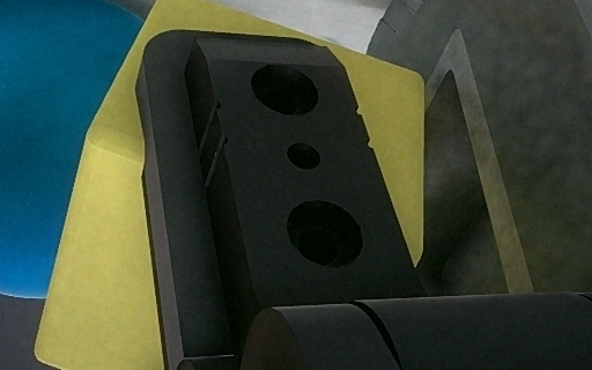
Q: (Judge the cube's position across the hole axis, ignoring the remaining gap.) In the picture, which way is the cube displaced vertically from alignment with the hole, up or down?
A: Up
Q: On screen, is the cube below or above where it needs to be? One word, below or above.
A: above
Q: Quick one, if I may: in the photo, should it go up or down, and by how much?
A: Down, 2.0 mm
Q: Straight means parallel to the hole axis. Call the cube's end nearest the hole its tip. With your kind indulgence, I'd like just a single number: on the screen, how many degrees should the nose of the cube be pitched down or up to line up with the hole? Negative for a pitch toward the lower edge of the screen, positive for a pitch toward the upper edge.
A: +8°
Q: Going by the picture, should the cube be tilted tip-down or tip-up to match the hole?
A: tip-up
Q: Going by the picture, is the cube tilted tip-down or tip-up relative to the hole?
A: tip-down
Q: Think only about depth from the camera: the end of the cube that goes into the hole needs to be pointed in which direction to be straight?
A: Away from the camera
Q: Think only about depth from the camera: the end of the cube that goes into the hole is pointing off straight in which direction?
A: Toward the camera
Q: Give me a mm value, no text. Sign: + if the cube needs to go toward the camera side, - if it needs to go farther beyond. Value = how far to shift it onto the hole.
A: 4.4
